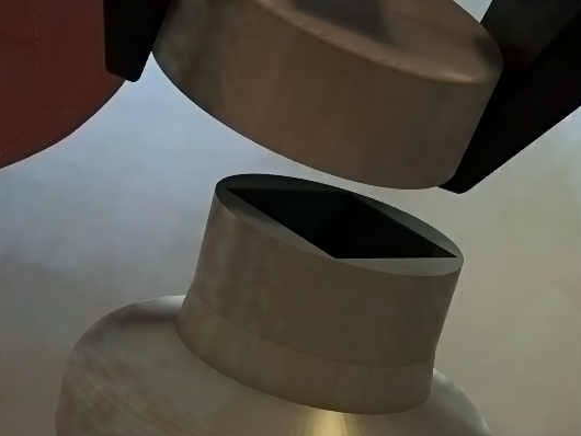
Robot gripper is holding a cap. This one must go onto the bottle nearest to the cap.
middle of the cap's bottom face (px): (309, 99)
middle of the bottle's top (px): (342, 222)
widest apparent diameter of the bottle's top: 260 px
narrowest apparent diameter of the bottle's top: 71 px
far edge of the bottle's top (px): (348, 190)
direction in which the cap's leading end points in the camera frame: [-0.43, 0.74, 0.52]
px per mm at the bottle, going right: 8.3
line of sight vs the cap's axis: 70 degrees
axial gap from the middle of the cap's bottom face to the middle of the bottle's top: 11.6 mm
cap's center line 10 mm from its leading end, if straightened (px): (330, 17)
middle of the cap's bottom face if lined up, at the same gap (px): (367, 131)
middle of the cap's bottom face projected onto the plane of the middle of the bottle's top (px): (286, 189)
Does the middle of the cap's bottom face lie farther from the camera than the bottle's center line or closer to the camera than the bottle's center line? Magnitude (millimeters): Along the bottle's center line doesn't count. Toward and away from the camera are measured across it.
farther, 7.3 mm
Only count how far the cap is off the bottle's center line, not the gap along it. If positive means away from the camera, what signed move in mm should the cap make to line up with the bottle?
-7.3 mm
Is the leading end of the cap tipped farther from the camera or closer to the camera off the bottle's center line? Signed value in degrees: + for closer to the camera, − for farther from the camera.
-8
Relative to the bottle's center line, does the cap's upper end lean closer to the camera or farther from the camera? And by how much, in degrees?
closer, 8 degrees
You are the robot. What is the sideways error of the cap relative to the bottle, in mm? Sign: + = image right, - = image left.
-7.6 mm
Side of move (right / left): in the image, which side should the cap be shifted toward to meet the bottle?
Right
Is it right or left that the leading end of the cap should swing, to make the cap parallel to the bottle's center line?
right
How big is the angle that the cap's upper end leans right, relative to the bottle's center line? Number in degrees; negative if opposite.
7
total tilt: 11 degrees
